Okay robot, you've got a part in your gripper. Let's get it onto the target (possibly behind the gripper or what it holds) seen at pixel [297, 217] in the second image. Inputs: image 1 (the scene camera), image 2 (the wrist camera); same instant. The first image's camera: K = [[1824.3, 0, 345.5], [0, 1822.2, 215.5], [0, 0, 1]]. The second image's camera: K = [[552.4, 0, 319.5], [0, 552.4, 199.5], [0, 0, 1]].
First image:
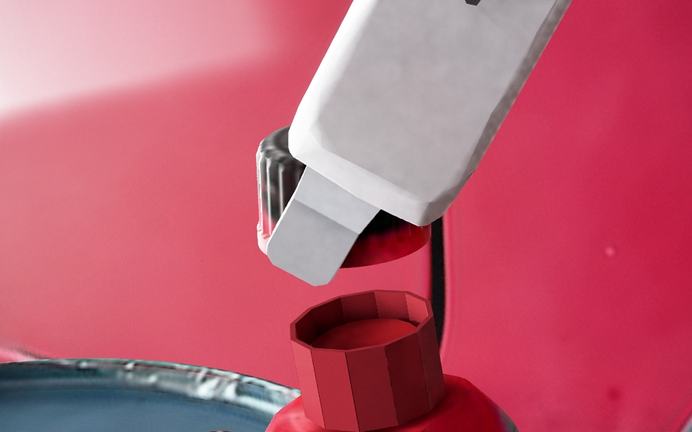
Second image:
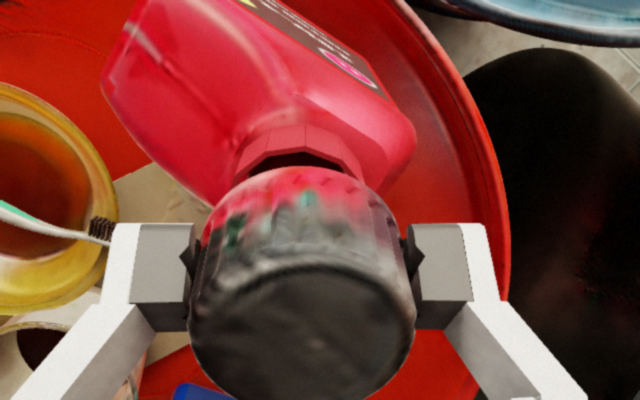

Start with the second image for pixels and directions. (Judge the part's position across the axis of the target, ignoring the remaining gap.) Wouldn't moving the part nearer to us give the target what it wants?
No

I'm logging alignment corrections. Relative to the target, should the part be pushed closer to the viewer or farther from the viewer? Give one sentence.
It should be pushed farther from the viewer.

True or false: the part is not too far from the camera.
True

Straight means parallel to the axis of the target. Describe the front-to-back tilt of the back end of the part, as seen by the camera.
Leaning away from the camera

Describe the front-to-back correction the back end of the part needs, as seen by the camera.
Leaning toward the camera

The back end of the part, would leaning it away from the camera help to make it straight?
No

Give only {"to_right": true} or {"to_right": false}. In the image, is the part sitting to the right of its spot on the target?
{"to_right": true}

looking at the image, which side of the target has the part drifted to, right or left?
right
